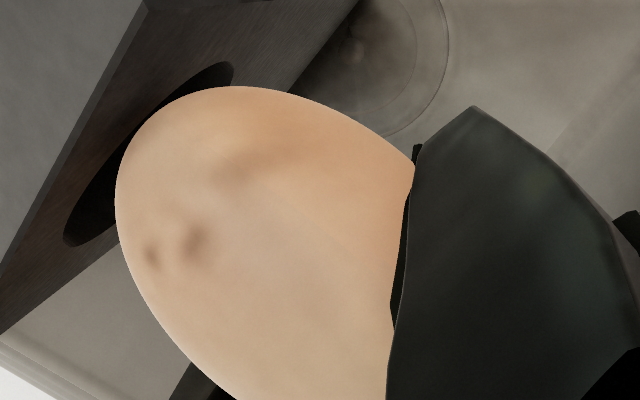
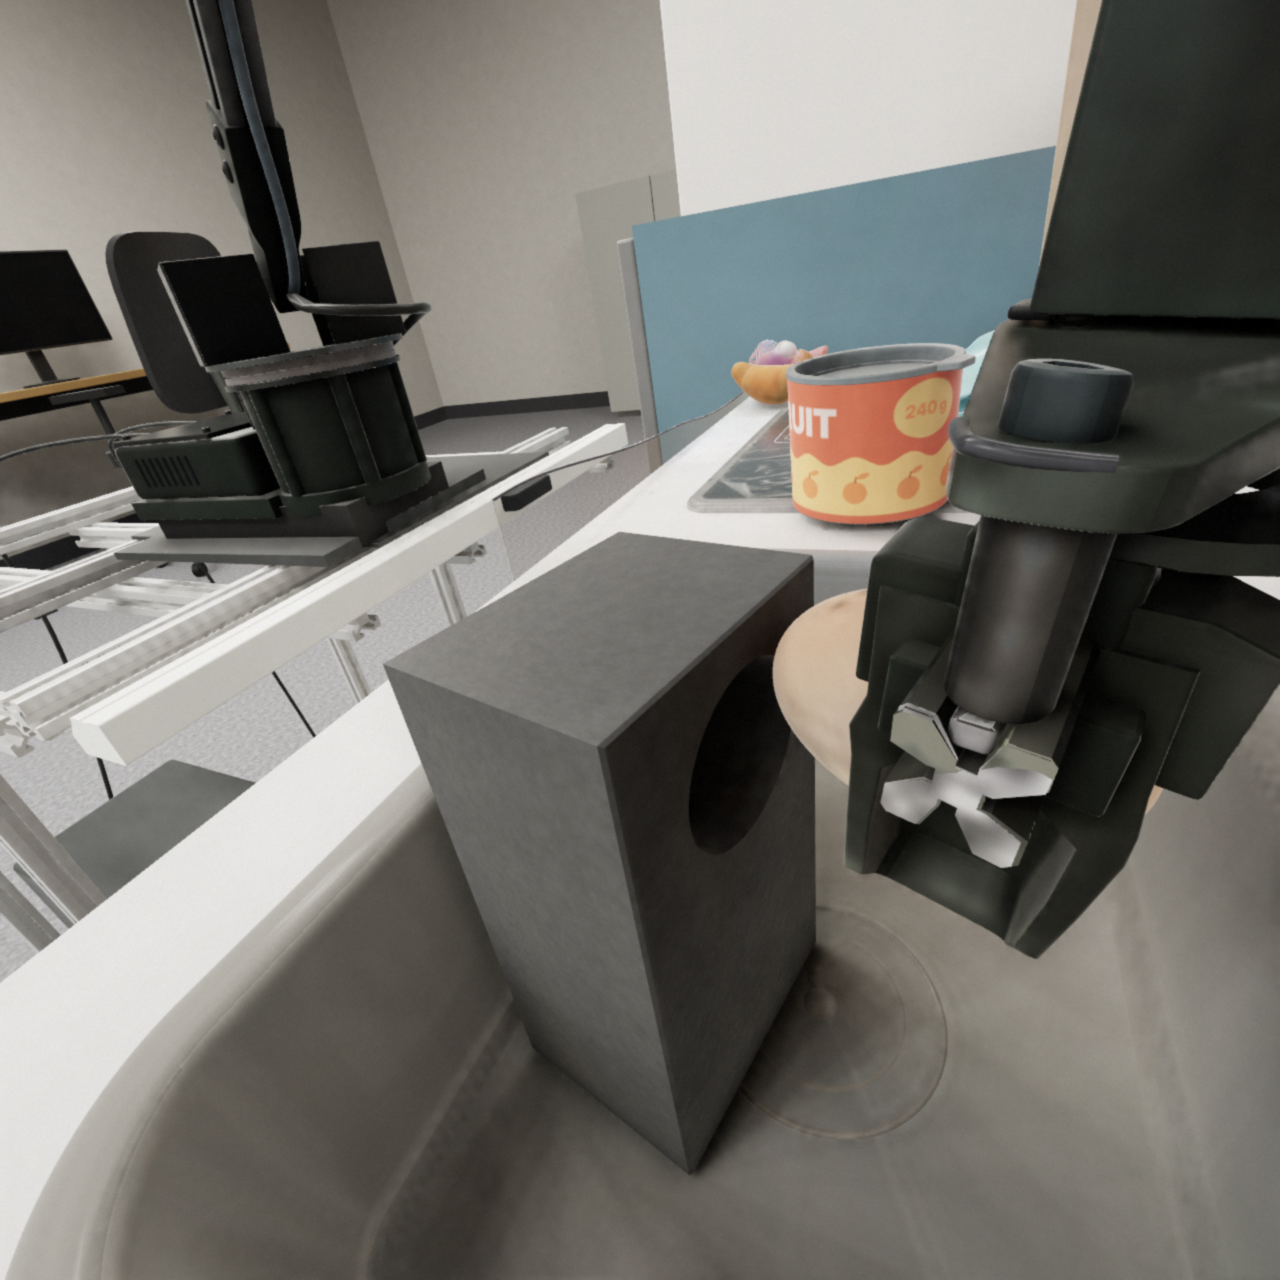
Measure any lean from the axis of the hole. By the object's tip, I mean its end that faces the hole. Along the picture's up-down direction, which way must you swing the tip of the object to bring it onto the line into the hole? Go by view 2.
Downward

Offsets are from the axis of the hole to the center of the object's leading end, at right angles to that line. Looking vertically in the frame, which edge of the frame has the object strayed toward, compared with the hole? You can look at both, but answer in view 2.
The top edge

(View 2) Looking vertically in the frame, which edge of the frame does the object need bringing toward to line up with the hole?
The bottom edge

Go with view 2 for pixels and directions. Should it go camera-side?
Yes.

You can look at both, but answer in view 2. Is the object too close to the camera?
No.
